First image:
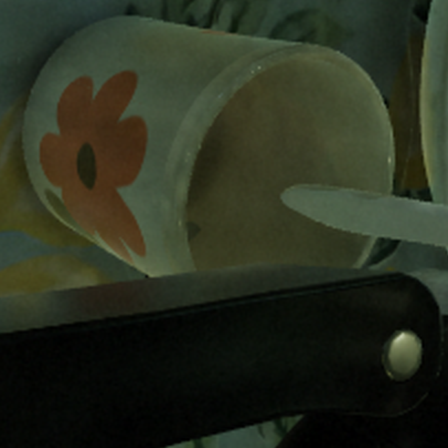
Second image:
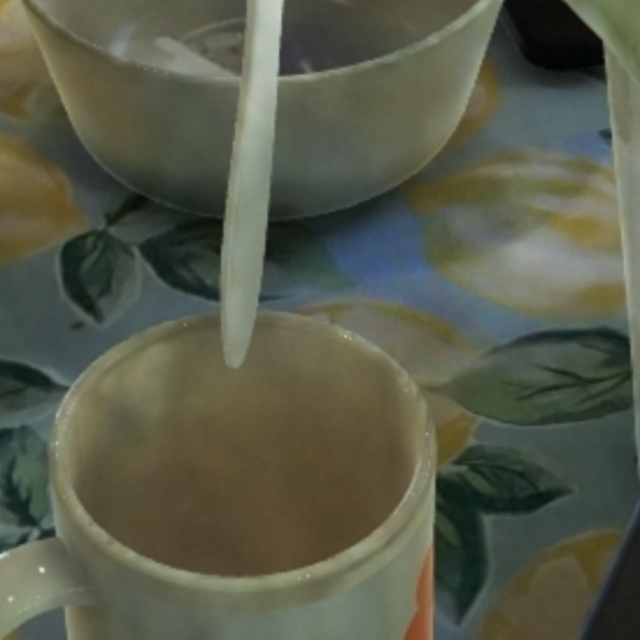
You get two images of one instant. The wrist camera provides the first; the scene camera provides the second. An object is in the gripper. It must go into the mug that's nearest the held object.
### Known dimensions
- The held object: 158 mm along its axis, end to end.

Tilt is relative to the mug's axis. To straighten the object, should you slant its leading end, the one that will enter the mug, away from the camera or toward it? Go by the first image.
toward

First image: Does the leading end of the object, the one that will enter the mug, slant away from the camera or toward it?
away

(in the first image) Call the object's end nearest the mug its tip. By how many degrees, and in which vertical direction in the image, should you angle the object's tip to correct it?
5° up

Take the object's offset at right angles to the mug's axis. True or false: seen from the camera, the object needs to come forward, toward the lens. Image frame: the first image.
False

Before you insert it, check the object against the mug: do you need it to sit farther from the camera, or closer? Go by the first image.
Farther
